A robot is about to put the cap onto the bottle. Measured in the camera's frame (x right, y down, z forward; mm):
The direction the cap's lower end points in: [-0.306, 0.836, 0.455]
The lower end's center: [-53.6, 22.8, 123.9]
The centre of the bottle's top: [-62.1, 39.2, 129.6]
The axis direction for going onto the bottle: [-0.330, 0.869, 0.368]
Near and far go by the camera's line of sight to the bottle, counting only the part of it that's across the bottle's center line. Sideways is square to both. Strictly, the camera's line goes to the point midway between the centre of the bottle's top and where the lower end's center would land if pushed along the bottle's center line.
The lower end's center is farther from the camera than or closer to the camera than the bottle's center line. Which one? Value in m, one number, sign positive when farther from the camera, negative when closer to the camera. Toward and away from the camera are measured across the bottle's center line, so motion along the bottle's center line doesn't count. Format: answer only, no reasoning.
0.0004
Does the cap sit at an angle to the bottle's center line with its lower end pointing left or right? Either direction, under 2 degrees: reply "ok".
Right
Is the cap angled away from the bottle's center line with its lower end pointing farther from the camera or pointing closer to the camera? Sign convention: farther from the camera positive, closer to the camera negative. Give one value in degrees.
5
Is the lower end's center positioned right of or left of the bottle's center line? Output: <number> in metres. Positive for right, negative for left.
0.0025
